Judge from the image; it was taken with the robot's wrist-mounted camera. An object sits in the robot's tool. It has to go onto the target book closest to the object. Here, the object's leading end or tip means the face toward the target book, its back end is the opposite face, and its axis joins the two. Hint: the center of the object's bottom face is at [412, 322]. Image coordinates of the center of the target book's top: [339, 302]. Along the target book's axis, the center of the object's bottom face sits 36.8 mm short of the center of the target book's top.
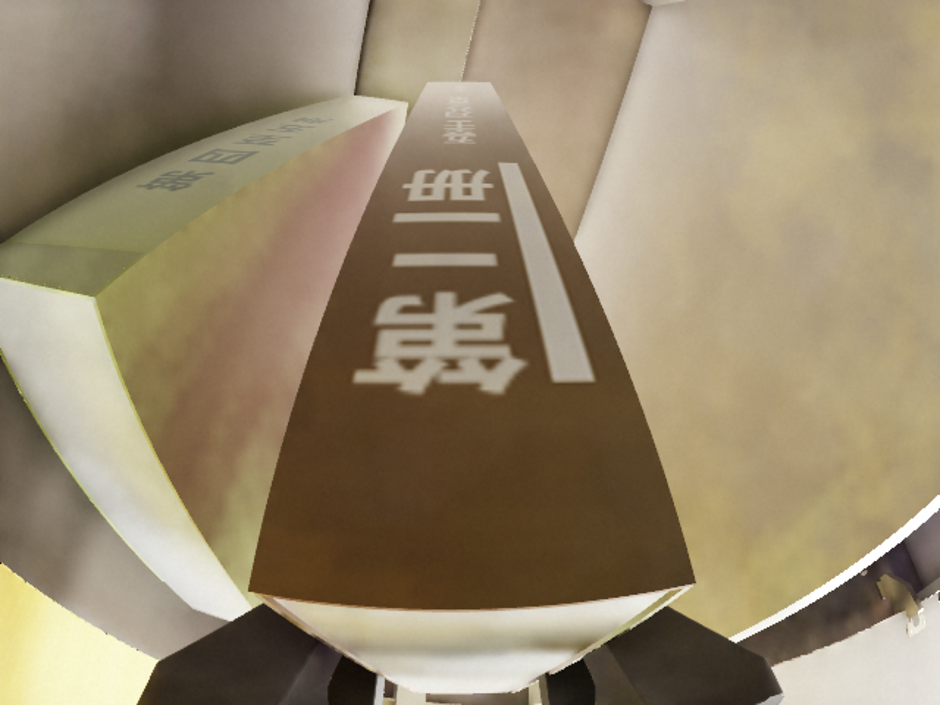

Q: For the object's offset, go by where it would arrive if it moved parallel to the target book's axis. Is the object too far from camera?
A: No
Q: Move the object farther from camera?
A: Yes
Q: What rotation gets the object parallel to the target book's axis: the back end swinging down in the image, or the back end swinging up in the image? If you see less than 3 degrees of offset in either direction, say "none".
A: down
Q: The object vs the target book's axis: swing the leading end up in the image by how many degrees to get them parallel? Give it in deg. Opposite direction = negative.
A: +11
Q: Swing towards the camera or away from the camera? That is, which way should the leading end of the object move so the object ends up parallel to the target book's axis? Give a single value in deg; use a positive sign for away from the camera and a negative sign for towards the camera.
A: -4
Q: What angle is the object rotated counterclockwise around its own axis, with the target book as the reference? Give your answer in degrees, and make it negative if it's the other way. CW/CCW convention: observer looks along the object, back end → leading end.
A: +6
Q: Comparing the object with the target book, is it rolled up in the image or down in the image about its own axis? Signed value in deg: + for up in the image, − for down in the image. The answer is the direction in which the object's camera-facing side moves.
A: -6
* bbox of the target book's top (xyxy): [95, 100, 409, 645]
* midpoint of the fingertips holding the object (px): [459, 528]
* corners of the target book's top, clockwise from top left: [95, 295], [409, 100], [378, 304], [273, 645]
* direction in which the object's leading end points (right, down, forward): [-1.00, 0.01, -0.03]
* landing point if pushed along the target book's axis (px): [326, 306]
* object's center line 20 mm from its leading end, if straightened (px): [459, 331]
